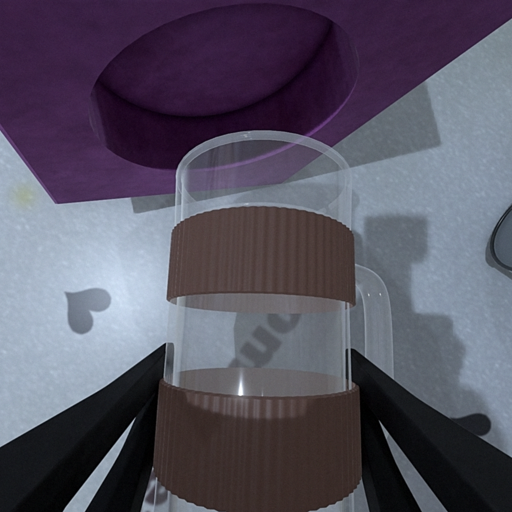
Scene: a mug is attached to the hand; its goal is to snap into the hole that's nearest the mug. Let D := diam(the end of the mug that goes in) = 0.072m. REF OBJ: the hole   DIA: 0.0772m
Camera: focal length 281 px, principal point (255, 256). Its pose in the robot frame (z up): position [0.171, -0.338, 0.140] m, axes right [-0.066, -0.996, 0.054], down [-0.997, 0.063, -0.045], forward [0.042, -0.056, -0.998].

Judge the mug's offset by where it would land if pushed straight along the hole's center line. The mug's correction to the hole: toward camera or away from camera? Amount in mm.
Toward camera, 33.6 mm.
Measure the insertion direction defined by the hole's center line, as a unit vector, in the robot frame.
[0.99, 0.16, 0.00]
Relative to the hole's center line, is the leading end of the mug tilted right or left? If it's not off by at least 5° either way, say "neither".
Right
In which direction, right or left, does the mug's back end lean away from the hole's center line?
Left
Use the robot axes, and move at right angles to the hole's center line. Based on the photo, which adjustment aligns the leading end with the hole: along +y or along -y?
+y
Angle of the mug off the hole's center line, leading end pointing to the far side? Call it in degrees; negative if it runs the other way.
+15
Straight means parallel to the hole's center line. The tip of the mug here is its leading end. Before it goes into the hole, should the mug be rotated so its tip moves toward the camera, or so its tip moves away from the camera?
It should be rotated so its tip moves toward the camera.
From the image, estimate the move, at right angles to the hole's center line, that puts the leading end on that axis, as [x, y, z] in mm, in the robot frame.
[-1.6, 9.8, 32.7]
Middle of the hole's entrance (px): (230, 122)
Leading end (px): (263, 188)
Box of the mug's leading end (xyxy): [176, 128, 351, 221]
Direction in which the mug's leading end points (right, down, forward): [0.03, -0.96, 0.27]
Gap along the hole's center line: 13.9 mm
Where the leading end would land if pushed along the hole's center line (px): (255, 157)
